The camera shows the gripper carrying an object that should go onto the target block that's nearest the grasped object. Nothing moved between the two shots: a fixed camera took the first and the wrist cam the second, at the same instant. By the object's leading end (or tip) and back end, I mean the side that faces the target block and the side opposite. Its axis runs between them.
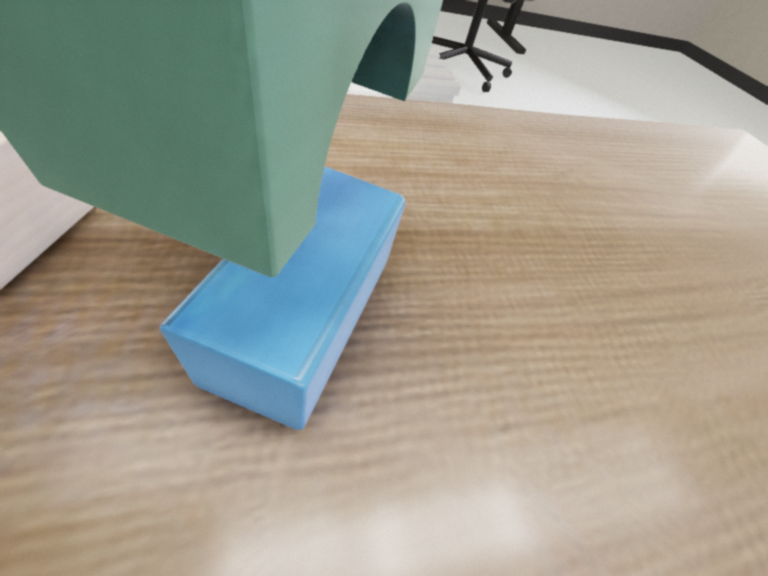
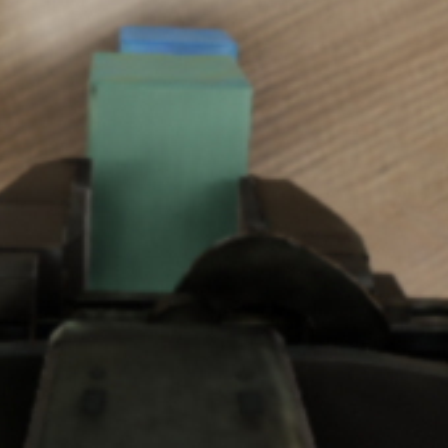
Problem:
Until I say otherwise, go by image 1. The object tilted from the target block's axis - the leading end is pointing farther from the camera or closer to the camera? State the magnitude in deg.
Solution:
Farther, 2°

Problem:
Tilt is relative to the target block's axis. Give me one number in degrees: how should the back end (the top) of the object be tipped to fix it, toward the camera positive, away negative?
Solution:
-2°

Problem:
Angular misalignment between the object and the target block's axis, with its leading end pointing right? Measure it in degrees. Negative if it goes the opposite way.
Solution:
1

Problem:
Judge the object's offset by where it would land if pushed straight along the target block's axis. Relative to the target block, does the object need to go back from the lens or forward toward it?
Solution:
Forward toward the lens, 3.1 mm.

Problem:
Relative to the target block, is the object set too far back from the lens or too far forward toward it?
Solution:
Too far back from the lens, 3.1 mm.

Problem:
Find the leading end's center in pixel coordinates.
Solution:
(289, 115)

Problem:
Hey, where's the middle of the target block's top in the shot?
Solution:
(309, 245)

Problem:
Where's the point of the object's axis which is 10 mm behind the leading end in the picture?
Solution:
(286, 47)

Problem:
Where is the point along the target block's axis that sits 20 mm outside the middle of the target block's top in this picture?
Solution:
(309, 169)

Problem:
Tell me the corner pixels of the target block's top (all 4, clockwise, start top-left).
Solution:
(313, 159), (407, 195), (302, 390), (153, 325)

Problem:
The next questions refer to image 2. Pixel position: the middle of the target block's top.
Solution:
(172, 161)

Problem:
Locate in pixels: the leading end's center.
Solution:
(156, 191)

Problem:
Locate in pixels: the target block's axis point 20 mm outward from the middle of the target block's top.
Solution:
(175, 186)

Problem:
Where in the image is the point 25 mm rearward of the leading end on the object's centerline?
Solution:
(158, 235)

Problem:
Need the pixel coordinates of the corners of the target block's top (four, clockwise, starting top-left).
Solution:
(119, 38), (238, 44), (222, 280), (107, 277)

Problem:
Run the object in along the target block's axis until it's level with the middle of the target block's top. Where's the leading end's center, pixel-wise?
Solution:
(155, 156)

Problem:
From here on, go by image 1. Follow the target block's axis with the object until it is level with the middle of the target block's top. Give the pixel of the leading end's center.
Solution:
(294, 235)
